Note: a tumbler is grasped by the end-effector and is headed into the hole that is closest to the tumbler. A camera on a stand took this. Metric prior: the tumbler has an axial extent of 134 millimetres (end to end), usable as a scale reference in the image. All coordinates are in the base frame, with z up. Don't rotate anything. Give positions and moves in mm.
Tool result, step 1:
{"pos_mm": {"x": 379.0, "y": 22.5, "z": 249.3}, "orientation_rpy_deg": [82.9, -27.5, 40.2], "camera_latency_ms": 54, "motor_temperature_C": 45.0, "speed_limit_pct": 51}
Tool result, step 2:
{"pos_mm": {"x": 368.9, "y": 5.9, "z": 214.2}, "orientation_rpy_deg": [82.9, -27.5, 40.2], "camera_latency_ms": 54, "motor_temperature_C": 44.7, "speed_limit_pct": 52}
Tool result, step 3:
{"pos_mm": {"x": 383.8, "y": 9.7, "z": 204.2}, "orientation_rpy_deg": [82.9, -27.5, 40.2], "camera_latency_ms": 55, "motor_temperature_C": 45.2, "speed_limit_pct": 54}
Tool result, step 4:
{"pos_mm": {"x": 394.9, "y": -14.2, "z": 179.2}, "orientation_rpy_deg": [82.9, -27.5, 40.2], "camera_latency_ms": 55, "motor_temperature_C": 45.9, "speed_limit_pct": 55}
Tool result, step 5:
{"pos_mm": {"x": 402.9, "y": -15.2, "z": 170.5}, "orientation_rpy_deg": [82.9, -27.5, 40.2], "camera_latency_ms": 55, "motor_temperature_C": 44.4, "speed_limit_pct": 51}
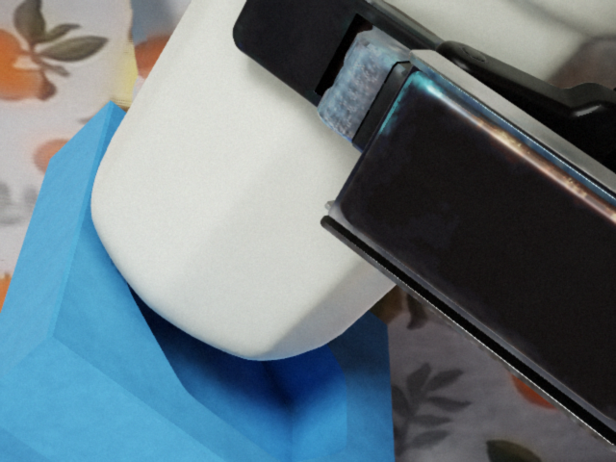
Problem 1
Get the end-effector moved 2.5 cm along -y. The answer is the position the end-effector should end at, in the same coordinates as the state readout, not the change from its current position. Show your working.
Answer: Now at {"x": 402.9, "y": -15.2, "z": 170.5}
Move by {"x": 0.0, "y": -25.0, "z": 0.0}
x: 402.9 + 0.0 = 402.9
y: -15.2 - 25.0 = -40.2
z: 170.5 + 0.0 = 170.5
So: {"x": 402.9, "y": -40.2, "z": 170.5}

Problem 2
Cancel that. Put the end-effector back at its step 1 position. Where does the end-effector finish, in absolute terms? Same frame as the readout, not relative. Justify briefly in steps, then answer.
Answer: Now at {"x": 402.9, "y": -15.2, "z": 170.5}
Move by {"x": -23.9, "y": 37.7, "z": 78.8}
x: 402.9 - 23.9 = 379.0
y: -15.2 + 37.7 = 22.5
z: 170.5 + 78.8 = 249.3
So: {"x": 379.0, "y": 22.5, "z": 249.3}
